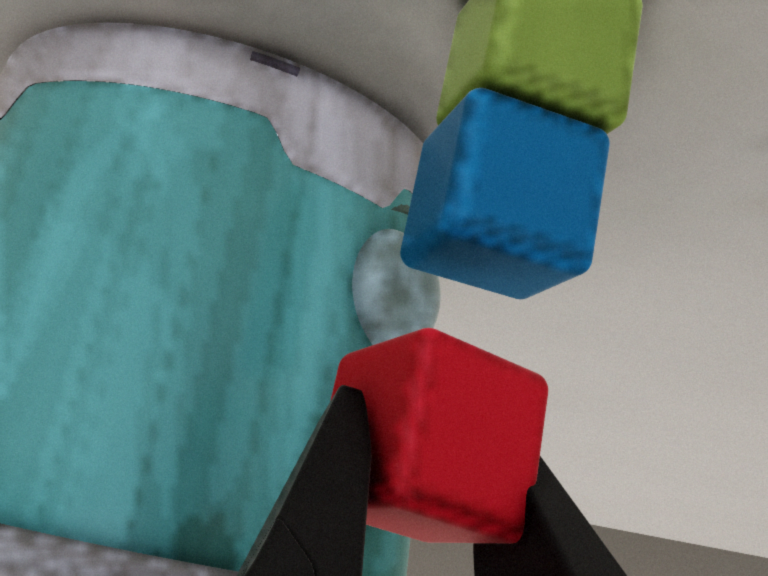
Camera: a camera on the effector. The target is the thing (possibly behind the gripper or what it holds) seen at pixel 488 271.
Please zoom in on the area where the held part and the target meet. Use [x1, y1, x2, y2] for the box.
[300, 116, 760, 576]
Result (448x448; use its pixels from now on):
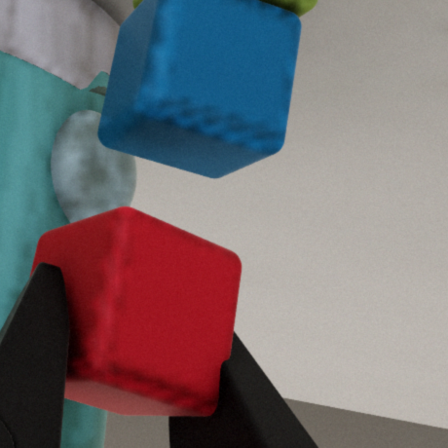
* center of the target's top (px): [183, 151]
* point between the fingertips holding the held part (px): [135, 302]
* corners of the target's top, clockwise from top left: [94, 147], [142, 112], [283, 155], [217, 183]
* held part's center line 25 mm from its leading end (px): [111, 392]
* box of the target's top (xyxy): [94, 112, 283, 183]
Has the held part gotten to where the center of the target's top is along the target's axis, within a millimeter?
no
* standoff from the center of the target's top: 0.0180 m
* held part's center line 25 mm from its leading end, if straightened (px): [109, 394]
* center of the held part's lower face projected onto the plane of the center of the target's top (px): [158, 137]
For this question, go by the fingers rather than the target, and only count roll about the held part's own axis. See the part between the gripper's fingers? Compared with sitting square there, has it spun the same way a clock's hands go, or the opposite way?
It has spun the same way as a clock's hands, by 13°.
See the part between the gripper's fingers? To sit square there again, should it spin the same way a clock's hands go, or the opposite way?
It should spin the opposite way to a clock's hands, by 13°.
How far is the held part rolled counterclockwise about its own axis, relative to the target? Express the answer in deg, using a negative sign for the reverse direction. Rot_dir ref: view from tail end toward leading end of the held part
-14
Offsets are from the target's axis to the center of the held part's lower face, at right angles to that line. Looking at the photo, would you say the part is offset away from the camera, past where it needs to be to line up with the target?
No
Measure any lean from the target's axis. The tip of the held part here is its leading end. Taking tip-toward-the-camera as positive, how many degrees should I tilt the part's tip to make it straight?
7 degrees
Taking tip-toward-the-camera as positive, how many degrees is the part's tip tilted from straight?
-7 degrees
